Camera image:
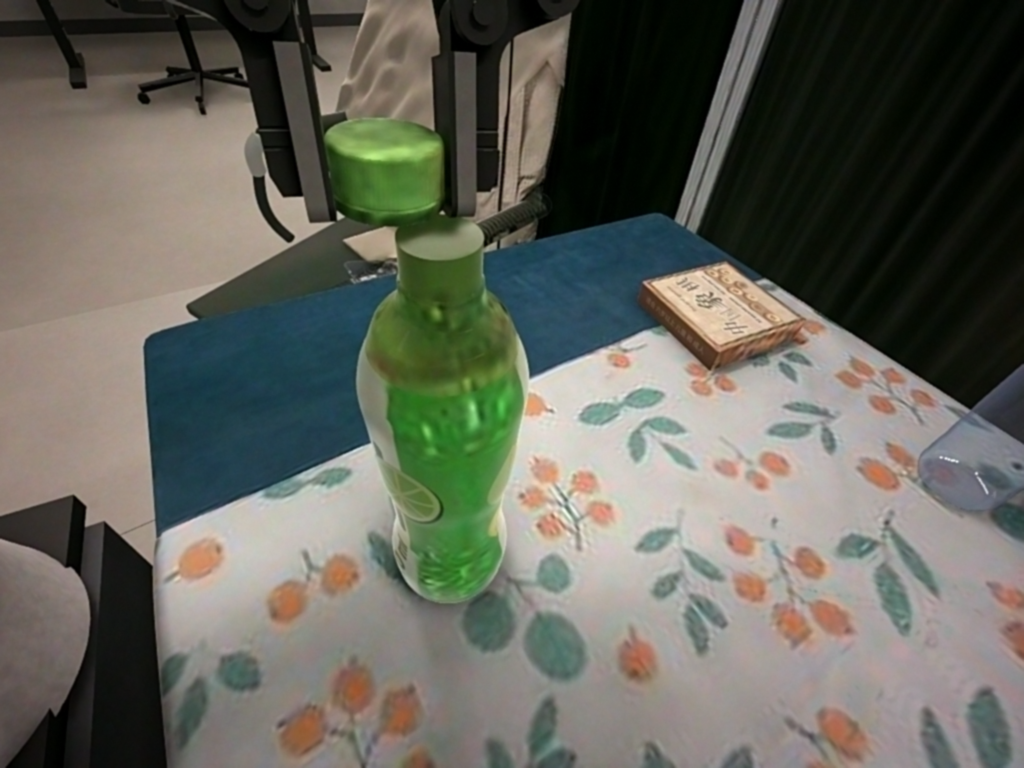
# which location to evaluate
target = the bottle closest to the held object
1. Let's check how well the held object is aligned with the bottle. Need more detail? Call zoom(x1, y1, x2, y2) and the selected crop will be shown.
zoom(250, 90, 550, 390)
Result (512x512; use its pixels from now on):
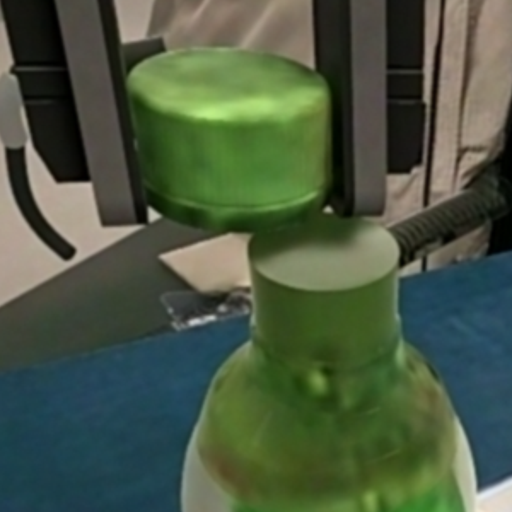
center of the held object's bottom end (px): (238, 188)
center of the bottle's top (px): (324, 248)
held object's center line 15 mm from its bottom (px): (231, 92)
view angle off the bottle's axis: 61°
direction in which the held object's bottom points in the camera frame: [-0.11, 0.70, 0.71]
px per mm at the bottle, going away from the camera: 3.1
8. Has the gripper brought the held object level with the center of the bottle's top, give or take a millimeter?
no
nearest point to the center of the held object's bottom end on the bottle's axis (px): (322, 205)
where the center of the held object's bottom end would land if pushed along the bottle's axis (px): (243, 231)
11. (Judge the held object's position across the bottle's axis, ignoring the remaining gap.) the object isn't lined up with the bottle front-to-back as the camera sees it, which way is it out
back, away from the camera
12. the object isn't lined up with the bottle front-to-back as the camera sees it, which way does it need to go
forward, toward the camera
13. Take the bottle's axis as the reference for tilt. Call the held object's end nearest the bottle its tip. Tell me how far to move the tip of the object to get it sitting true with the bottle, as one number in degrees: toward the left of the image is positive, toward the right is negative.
-2°
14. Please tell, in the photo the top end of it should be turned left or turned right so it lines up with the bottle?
left
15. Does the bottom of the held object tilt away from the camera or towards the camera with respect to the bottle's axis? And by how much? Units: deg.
0°
